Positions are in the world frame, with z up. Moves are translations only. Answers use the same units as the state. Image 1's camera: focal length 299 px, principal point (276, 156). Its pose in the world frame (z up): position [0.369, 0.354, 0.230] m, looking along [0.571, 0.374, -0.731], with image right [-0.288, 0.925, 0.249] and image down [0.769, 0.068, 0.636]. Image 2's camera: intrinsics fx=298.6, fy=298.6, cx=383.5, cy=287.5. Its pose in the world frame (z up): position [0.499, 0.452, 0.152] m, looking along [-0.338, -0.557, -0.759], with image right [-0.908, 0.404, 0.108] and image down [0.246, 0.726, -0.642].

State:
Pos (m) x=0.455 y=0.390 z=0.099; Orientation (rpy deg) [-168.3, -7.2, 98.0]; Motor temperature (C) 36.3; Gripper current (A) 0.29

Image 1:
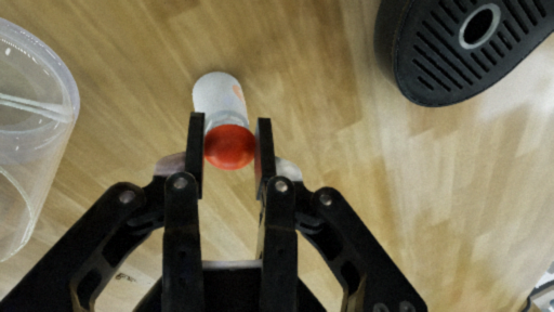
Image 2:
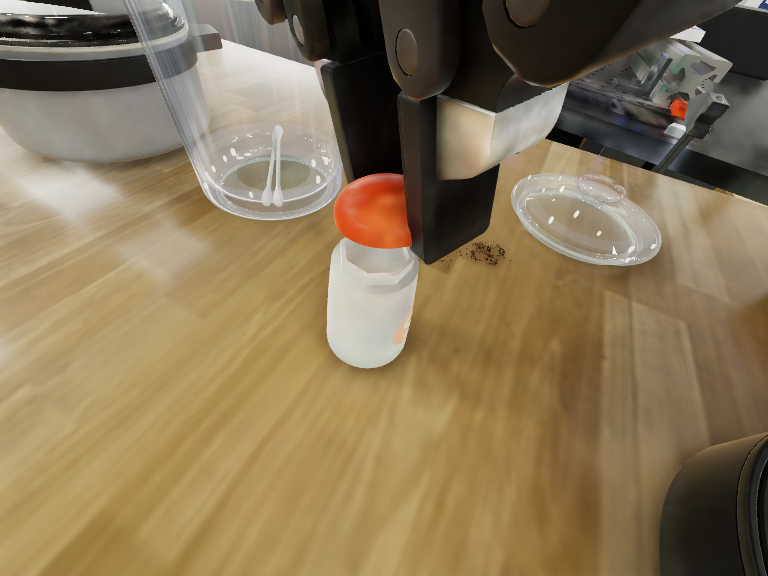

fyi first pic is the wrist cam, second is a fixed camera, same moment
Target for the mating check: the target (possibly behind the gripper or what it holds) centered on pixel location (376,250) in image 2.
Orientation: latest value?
[-168.3, -7.2, 98.0]

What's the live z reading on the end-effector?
0.099

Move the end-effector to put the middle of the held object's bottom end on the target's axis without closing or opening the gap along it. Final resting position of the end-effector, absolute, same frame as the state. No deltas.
x=0.457 y=0.390 z=0.099

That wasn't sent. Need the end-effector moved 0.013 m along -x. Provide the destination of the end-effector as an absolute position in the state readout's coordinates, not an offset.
x=0.442 y=0.390 z=0.099
